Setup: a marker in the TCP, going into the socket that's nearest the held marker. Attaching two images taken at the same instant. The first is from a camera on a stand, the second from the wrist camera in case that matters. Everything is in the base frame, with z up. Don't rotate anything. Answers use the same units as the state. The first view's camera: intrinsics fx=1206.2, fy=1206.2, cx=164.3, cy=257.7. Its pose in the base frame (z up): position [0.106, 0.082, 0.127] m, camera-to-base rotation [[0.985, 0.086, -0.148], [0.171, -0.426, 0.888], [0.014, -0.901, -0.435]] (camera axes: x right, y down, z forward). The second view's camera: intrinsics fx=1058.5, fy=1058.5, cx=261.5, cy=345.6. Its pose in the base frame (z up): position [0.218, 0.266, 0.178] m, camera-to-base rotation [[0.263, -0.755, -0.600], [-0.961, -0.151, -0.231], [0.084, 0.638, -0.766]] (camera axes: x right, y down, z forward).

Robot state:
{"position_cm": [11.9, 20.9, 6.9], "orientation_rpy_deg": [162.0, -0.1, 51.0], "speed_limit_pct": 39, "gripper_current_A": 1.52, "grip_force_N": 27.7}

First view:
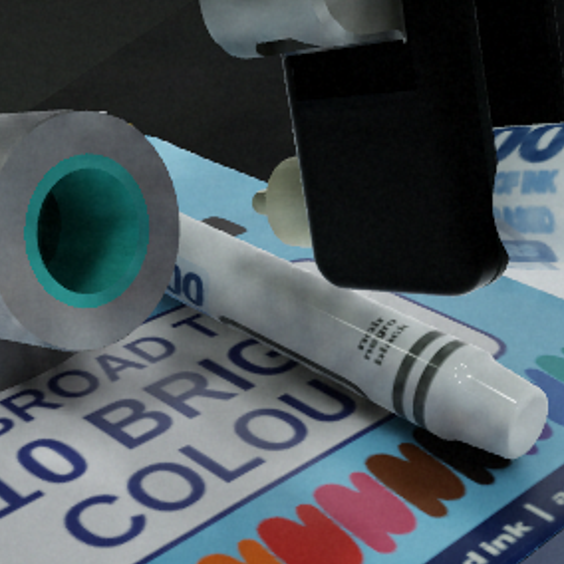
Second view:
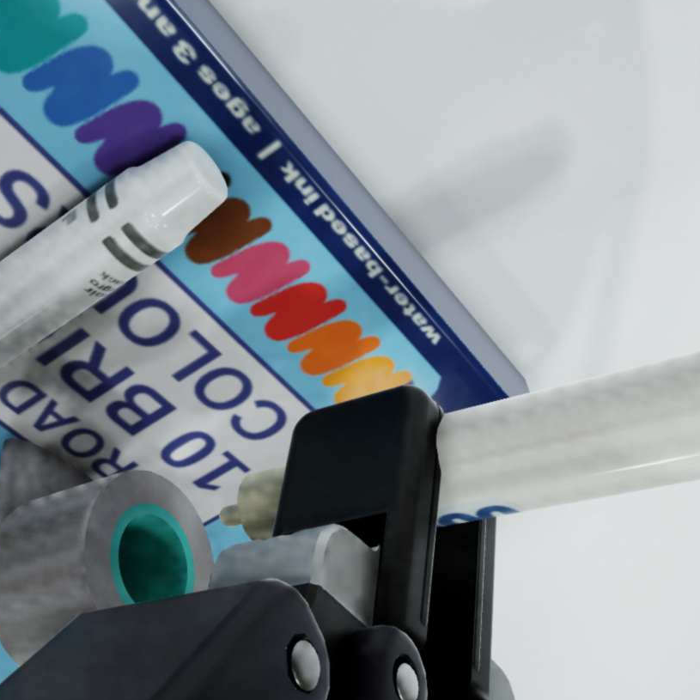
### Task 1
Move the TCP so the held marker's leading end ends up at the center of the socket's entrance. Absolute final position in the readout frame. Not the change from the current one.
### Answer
[9.5, 21.5, 6.0]
